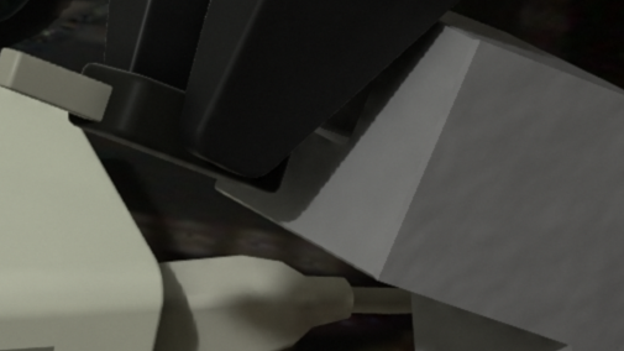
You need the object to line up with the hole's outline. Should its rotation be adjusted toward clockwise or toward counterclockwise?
It should be adjusted toward clockwise.
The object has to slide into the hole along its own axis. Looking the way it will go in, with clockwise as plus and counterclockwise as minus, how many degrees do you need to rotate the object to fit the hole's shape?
+8°
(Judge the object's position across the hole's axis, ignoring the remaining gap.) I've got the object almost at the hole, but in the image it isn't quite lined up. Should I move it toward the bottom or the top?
top
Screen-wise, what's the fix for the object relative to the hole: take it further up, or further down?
Take it further up on the screen.
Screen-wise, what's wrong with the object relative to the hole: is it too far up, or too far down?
It's too far down on the screen.
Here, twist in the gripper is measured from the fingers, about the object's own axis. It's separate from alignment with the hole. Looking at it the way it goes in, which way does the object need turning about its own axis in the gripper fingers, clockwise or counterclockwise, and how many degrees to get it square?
2° clockwise
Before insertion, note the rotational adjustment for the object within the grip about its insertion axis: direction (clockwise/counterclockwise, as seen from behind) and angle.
Clockwise, 2°
